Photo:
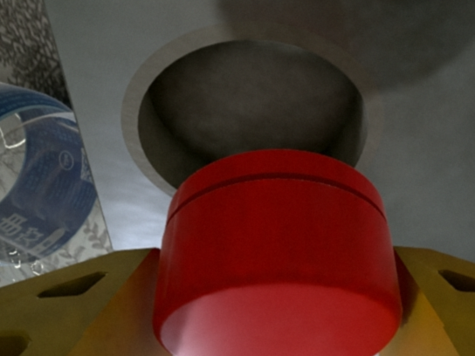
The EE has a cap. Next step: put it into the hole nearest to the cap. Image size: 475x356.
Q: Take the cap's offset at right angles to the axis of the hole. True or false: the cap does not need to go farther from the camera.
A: True
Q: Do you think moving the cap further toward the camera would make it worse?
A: No
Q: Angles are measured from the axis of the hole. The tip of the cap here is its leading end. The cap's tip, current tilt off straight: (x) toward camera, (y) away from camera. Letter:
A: y
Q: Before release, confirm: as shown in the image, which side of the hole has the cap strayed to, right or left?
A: Right
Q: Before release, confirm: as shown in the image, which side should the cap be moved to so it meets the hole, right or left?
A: Left
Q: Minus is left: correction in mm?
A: -2.8 mm
